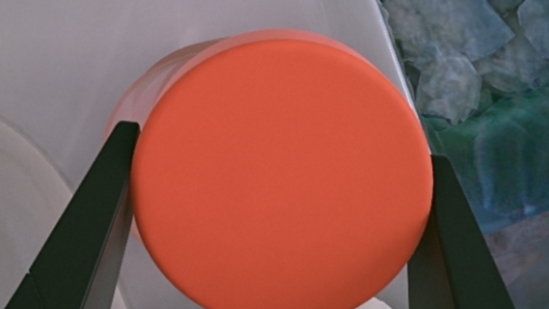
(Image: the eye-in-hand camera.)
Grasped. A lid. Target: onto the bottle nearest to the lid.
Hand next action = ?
Tilt the lid's back end 6° left and 4° up in the image, pivoting on its leading end. Shift the lid 15.3 mm left and 1.8 mm down in the image. Then push it straight on.

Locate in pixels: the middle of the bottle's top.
(208, 165)

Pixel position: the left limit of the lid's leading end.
(140, 166)

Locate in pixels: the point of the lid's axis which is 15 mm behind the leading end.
(280, 188)

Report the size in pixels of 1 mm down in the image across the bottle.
4.5

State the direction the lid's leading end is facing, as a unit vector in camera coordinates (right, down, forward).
[0.02, -0.25, 0.97]

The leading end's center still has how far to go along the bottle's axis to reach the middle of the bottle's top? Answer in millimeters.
6.5 mm

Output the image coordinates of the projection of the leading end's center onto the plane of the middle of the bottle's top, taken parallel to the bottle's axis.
(278, 159)

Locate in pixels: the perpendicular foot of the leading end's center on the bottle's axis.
(203, 172)
